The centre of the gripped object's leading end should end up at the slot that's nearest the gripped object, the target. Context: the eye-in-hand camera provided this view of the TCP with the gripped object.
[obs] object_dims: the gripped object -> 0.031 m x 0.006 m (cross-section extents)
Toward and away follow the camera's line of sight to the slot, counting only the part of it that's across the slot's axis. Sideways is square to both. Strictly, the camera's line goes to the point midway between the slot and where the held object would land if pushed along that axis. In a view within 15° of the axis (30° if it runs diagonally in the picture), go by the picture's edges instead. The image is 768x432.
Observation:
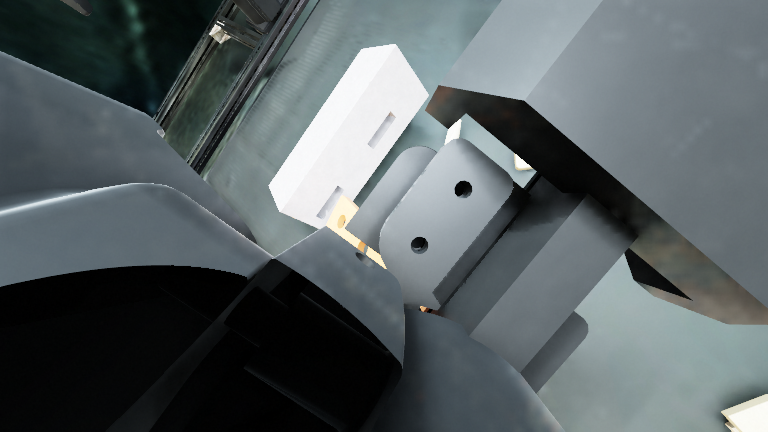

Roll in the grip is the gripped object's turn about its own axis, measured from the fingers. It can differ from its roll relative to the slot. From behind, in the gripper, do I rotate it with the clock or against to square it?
with

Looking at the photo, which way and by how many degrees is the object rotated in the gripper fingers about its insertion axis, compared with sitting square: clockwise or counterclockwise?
counterclockwise, 9°

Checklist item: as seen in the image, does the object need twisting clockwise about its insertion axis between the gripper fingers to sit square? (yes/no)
Yes

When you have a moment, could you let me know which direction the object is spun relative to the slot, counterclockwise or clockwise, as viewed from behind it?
Counterclockwise

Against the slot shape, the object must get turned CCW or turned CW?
CW

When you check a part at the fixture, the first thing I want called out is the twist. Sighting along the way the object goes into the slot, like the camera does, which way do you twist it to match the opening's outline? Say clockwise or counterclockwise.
clockwise
